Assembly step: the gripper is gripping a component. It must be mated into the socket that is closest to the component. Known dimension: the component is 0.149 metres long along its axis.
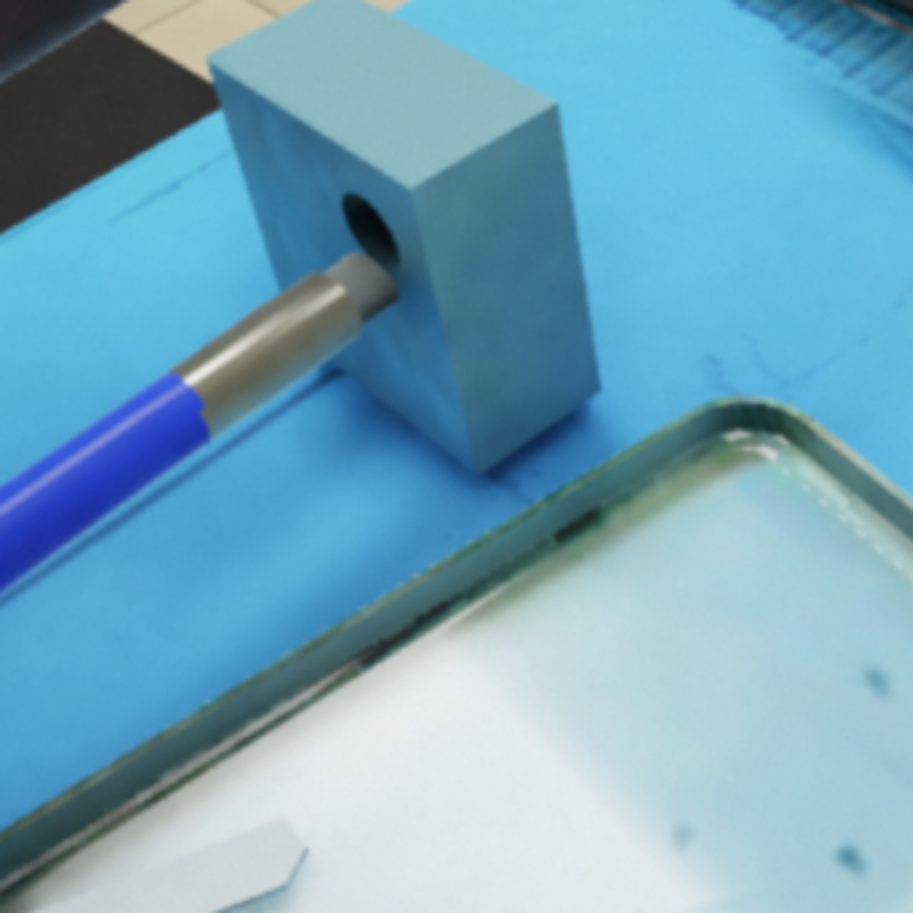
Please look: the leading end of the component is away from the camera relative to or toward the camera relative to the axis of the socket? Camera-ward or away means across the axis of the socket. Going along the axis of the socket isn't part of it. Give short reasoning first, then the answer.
Leading end at (373, 277), socket at (370, 232)
Gap along the axis ≈ 1.8 mm
Pushed straight in, it lands at (386, 269)
Its miss has a component of 6.5 px away from the camera
Scale that way ≈ 3.26 px/mm
Offset = 6.5 / 3.26 = 2.0 mm
=> away
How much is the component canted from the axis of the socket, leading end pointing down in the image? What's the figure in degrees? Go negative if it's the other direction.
-3
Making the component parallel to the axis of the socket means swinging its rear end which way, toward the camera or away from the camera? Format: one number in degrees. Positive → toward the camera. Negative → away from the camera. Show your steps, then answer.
If it were straight, the component would be seen about 69° from end-on
It's seen about 63° from end-on
Its rear end leans 69 - 63 = 6° toward the camera, so its leading end points away from the camera
=> -6
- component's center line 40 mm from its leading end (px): (91, 476)
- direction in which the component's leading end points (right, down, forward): [0.67, -0.55, 0.49]
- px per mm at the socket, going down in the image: 8.9
